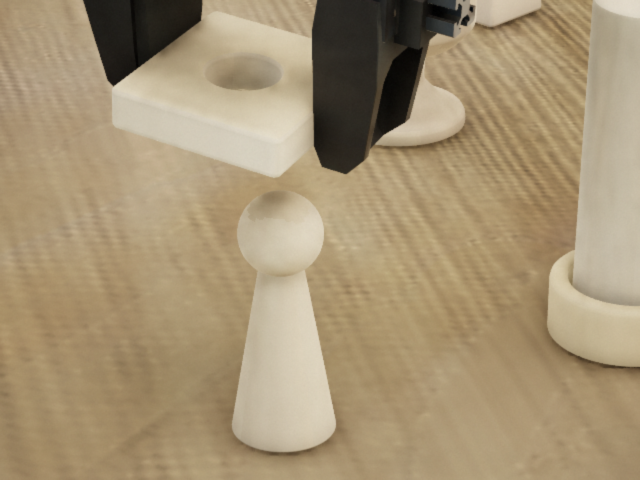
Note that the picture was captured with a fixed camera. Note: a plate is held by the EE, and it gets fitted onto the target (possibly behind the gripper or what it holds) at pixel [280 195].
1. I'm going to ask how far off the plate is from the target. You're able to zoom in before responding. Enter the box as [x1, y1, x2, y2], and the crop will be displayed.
[110, 0, 500, 390]
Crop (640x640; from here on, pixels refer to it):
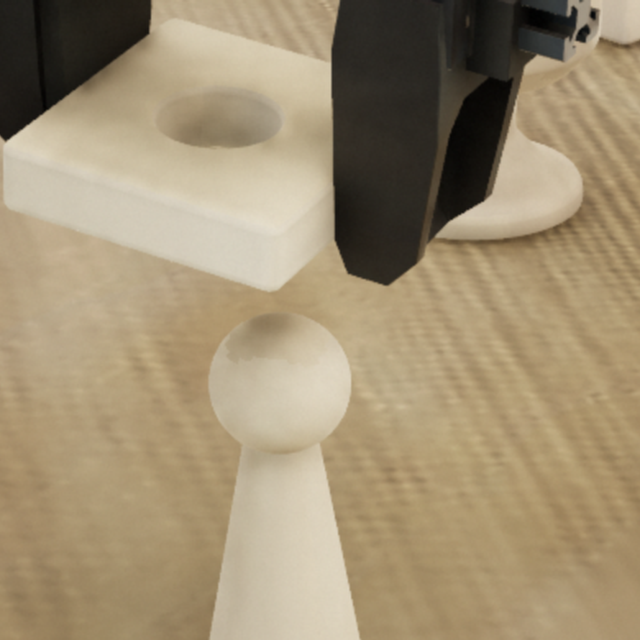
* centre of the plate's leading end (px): [219, 182]
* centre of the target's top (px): [279, 320]
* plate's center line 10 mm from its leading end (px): [220, 118]
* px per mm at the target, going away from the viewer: 3.0
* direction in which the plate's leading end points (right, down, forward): [-0.04, 0.84, 0.54]
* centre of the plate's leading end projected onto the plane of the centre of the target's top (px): [222, 305]
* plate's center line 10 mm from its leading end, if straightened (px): [218, 114]
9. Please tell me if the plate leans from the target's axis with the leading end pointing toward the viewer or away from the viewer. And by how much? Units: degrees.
away, 7°
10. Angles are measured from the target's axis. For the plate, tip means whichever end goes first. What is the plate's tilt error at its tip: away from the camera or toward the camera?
The tip is off by 7° away from the camera.
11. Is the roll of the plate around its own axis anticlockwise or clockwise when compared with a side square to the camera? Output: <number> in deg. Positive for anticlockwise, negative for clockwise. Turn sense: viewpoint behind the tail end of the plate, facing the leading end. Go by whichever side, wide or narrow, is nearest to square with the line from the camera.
-29
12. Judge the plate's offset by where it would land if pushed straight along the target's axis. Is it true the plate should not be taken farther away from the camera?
Yes
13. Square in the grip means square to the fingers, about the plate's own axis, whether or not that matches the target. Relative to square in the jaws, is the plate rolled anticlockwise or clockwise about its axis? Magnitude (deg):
anticlockwise, 1°
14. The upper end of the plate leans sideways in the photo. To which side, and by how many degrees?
Right, 2°
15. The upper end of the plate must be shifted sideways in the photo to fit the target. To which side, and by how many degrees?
Left, 2°
